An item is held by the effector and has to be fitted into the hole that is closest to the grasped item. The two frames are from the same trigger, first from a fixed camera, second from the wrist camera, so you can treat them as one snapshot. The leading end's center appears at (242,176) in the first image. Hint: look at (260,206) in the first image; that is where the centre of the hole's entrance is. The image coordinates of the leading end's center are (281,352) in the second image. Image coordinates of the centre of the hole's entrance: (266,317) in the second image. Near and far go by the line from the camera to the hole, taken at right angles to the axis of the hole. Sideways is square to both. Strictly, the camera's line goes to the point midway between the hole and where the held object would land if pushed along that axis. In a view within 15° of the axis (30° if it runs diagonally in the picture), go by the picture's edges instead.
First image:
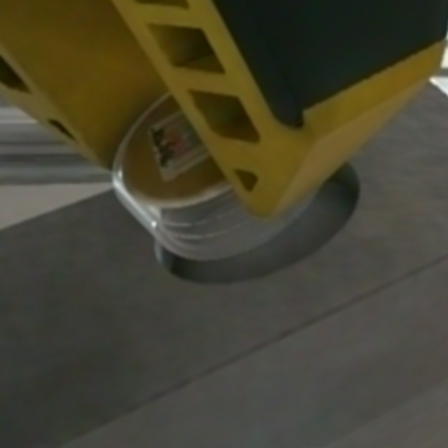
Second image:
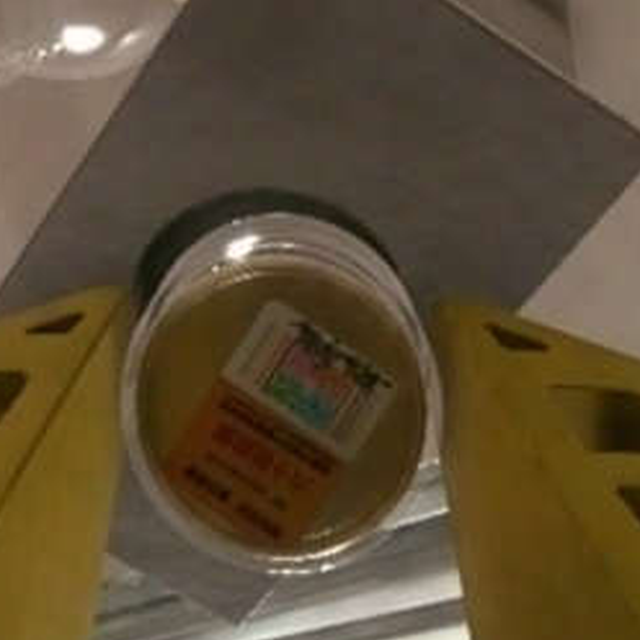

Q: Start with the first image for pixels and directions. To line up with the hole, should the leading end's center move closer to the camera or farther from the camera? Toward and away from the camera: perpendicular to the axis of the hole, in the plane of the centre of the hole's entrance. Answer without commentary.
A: Closer
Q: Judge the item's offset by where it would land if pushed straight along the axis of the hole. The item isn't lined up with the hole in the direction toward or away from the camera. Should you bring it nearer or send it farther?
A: Nearer
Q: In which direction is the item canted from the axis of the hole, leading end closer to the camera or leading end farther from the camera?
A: Farther
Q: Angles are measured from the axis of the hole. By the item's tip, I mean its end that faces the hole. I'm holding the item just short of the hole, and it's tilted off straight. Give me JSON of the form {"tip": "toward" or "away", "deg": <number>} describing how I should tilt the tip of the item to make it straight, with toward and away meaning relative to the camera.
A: {"tip": "toward", "deg": 10}
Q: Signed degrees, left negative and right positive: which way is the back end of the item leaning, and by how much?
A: -12°
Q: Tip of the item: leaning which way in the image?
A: Right
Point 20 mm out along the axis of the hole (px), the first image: (232,127)
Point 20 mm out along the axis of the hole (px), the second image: (261,423)
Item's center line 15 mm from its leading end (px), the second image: (278,408)
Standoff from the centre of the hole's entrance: 0.0074 m
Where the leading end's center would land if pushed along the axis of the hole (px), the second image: (282,318)
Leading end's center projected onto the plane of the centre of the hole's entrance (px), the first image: (252,203)
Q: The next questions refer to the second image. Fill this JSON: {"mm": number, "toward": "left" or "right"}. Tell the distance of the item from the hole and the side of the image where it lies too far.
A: {"mm": 2.4, "toward": "right"}
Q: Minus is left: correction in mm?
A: -2.4 mm
